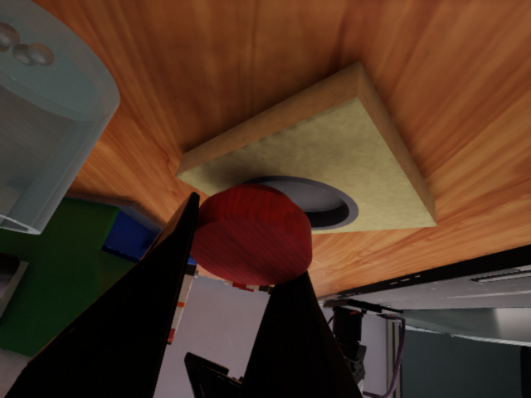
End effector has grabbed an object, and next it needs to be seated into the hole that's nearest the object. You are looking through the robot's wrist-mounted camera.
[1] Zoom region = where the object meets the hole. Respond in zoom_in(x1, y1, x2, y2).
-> zoom_in(90, 0, 410, 320)
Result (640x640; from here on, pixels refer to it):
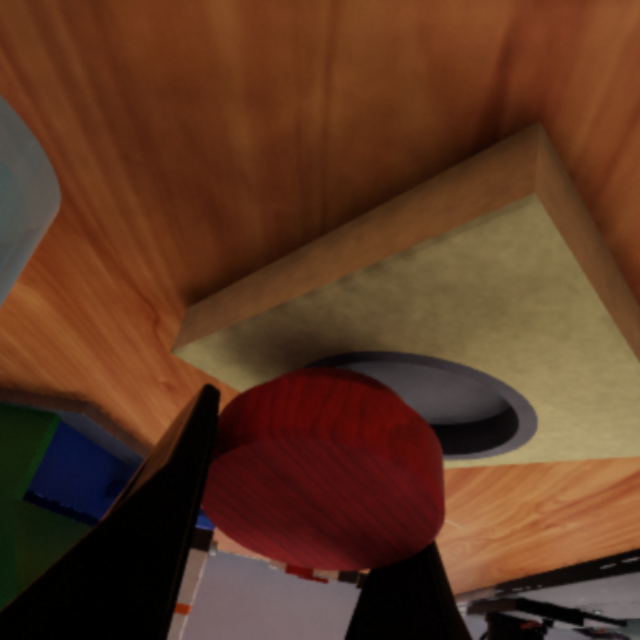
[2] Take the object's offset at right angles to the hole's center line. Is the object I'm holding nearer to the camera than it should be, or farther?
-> It's nearer than it should be.
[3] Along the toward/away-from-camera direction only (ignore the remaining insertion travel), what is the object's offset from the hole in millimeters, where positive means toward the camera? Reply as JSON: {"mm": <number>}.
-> {"mm": 8}
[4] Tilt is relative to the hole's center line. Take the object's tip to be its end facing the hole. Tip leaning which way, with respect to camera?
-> Away from the camera.
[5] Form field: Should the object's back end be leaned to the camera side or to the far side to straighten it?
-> The back end should be leaned 20° to the far side.
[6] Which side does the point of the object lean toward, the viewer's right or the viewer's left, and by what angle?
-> The viewer's left, 4°
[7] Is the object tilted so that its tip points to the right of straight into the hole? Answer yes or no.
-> no
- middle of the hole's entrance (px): [408, 416]
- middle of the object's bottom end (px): [332, 427]
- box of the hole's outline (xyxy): [306, 362, 518, 455]
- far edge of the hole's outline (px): [396, 449]
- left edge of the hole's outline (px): [306, 395]
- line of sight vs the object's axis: 49 deg
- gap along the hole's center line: 11 mm
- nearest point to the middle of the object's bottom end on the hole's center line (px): [402, 451]
